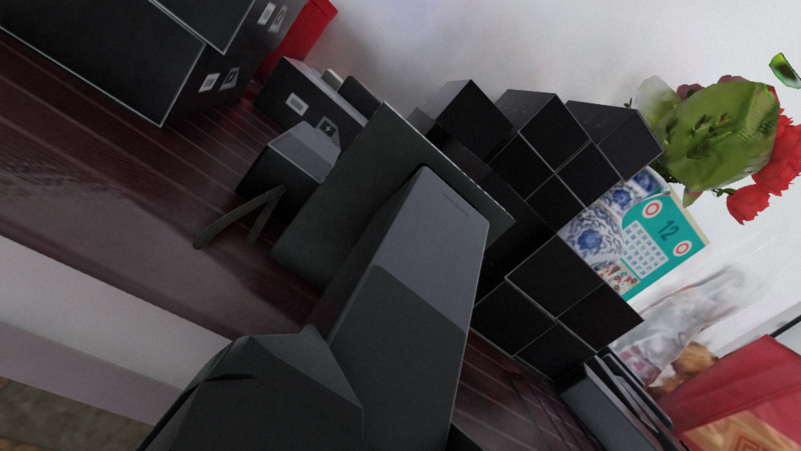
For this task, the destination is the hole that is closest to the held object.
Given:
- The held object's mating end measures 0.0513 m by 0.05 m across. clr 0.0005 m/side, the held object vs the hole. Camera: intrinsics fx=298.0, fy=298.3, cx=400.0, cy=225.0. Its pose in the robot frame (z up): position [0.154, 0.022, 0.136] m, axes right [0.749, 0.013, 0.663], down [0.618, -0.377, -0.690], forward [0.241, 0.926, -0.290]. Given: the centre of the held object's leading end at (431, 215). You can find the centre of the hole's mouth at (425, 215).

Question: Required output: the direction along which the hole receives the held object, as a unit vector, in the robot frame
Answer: [-0.08, 1.00, 0.00]
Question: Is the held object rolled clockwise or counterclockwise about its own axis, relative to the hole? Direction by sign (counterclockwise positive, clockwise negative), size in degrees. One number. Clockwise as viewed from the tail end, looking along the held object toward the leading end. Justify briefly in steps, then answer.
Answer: Across its leading end, its midline runs from (400, 188) to (460, 240)
Matched to the hole, that would run from (400, 187) to (460, 240)
So it's rolled about 1° counterclockwise
=> 1
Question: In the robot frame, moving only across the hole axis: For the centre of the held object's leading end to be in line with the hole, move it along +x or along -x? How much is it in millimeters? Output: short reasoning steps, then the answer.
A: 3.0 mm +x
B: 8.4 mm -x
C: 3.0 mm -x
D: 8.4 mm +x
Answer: Move right ≈ -3.5 mm, along [0.49, 0.04, 0.87]
Move to the far side ≈ 5.4 mm, along [0.87, 0.07, -0.49]
x: -3.5 × 0.49 + 5.4 × 0.87 = 3.0 mm
=> A
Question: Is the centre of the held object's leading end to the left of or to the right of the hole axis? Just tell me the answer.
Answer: Right
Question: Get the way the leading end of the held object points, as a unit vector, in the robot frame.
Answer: [0.03, 0.89, 0.45]
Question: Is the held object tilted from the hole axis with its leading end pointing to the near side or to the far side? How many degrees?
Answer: Near side, 9°
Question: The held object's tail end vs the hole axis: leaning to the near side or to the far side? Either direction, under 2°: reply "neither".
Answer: Far side
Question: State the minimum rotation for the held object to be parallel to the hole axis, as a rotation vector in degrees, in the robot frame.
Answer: [-27, -2, 6]
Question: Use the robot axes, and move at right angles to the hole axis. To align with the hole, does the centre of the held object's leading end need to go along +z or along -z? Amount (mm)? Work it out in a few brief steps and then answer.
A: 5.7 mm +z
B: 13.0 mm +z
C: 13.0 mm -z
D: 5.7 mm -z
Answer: Move right ≈ -3.5 mm, along [0.49, 0.04, 0.87]
Move to the far side ≈ 5.4 mm, along [0.87, 0.07, -0.49]
z: -3.5 × 0.87 + 5.4 × -0.49 = -5.7 mm
=> D
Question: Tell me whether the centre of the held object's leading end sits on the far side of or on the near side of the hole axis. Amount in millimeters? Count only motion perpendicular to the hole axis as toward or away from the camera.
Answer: Near side, 5.4 mm
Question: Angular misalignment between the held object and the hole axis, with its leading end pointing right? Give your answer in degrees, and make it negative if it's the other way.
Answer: 26
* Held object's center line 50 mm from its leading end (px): (404, 276)
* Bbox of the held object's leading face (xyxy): [378, 163, 490, 255]
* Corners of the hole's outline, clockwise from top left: (422, 160), (480, 210), (428, 261), (370, 219)
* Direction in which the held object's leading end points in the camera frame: [0.33, -0.63, 0.70]
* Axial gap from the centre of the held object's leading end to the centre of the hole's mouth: 14.8 mm
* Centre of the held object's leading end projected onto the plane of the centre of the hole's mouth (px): (428, 206)
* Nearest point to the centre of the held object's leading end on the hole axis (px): (428, 224)
